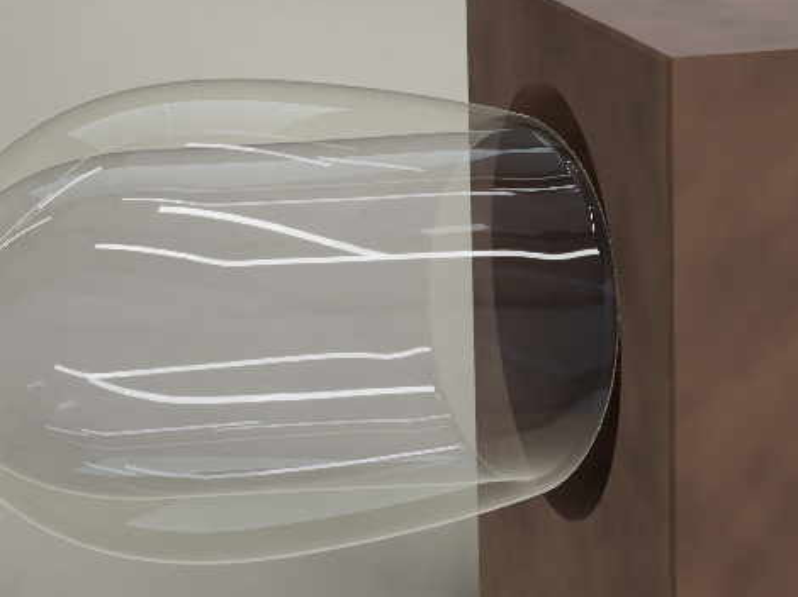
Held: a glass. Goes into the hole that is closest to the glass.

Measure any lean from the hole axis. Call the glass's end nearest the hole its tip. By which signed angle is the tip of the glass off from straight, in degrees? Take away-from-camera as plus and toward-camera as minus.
+15°
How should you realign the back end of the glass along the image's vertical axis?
Tilt it down
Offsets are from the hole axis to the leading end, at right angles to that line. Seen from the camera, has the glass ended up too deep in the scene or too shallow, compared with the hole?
Too shallow
